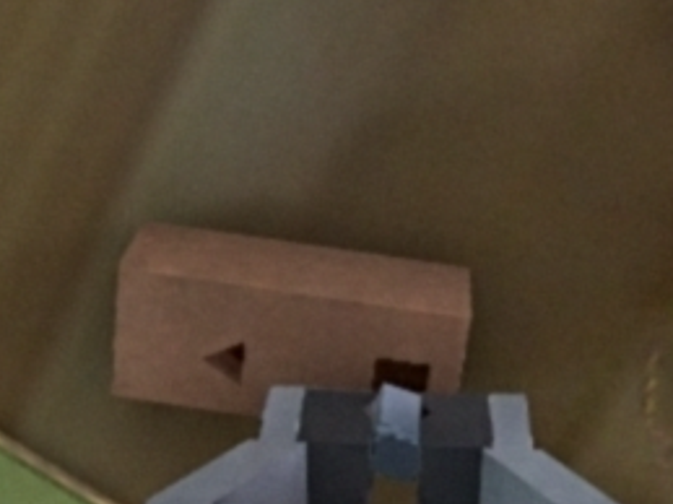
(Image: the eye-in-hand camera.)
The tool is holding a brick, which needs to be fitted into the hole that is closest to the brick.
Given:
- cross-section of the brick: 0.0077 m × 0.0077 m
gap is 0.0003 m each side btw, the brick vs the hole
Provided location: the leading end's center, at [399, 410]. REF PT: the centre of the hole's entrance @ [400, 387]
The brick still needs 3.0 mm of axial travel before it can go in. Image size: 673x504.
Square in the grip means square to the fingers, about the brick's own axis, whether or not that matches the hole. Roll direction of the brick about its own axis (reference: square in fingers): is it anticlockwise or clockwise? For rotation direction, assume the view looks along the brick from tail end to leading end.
Clockwise
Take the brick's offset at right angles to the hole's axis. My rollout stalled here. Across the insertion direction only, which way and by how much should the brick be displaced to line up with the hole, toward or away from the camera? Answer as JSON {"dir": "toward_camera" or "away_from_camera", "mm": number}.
{"dir": "toward_camera", "mm": 2}
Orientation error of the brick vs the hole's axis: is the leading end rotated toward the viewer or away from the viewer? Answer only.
Toward
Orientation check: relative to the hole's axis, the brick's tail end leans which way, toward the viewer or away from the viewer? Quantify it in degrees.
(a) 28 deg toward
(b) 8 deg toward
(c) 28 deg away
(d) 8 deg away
d
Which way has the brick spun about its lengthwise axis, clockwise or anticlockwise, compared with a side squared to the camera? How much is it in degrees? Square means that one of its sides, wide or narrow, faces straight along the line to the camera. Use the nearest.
18 deg clockwise
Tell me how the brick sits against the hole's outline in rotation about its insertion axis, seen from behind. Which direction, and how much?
Clockwise, 13 degrees
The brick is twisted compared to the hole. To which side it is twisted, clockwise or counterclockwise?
Clockwise
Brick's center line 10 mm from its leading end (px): [396, 453]
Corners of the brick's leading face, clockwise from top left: [383, 382], [433, 398], [414, 438], [365, 422]
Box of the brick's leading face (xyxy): [365, 382, 433, 438]
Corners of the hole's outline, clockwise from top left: [376, 357], [433, 365], [424, 416], [368, 408]
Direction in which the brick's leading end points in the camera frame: [-0.01, -0.53, 0.85]
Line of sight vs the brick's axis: 36 deg
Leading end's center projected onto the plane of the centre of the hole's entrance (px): [399, 401]
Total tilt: 8 deg
